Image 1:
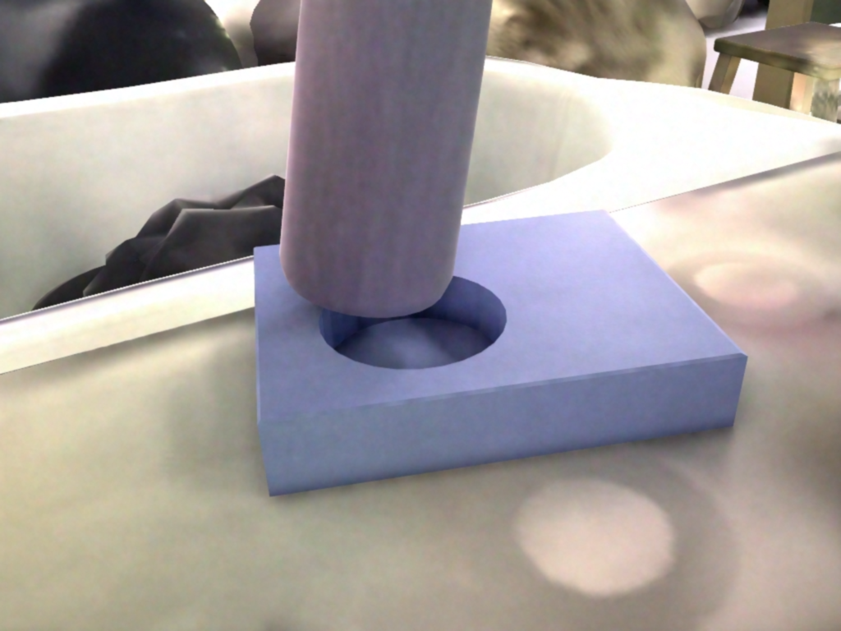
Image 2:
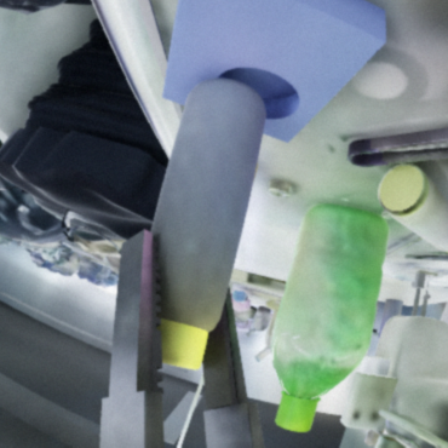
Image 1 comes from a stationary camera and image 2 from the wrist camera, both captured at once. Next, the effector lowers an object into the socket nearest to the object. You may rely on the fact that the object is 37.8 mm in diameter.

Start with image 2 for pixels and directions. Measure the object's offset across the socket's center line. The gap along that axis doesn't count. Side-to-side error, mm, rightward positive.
-12.1 mm
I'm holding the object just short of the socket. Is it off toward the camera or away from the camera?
It's off away from the camera.
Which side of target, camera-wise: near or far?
Far.
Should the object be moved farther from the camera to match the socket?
No
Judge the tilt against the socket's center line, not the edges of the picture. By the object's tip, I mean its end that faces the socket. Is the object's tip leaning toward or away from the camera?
It's leaning away from the camera.
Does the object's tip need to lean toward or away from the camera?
It needs to lean toward the camera.
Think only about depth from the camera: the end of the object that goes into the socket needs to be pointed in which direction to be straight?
Toward the camera
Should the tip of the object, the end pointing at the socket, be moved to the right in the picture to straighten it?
Yes
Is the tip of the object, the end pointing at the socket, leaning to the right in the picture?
No
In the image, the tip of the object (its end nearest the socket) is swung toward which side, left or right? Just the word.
left
